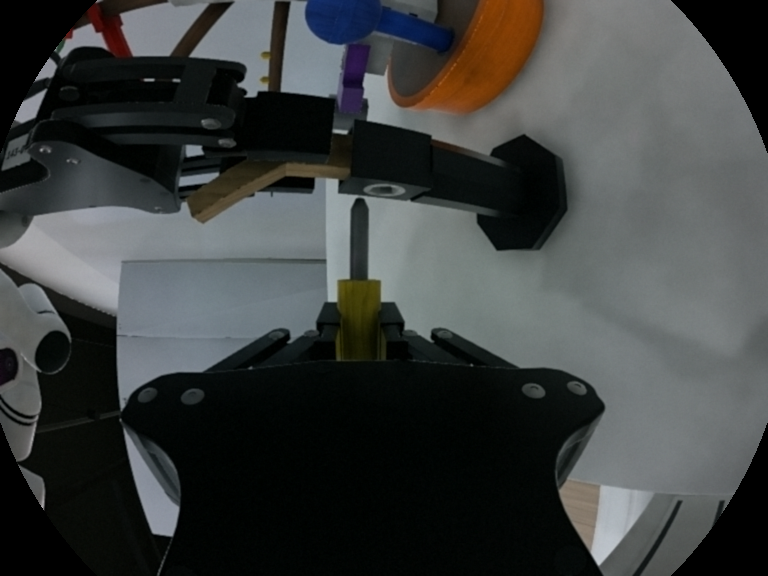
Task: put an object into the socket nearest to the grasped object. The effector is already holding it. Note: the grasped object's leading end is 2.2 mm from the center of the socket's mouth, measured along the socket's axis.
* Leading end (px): (359, 198)
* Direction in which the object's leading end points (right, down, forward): [0.01, -1.00, -0.08]
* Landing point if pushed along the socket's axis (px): (360, 192)
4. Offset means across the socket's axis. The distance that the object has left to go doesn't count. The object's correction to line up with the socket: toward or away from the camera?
Toward
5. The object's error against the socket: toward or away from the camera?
Away
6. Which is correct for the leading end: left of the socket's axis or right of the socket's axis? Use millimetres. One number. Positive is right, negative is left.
-8
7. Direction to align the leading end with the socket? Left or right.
Right
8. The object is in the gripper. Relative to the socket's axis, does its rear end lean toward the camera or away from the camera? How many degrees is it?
Away, 1.1°
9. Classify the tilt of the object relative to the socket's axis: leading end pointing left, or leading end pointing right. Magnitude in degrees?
Left, 1.0°
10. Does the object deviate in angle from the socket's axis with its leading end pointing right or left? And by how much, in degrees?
Left, 1.0°
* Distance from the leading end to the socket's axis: 9 mm
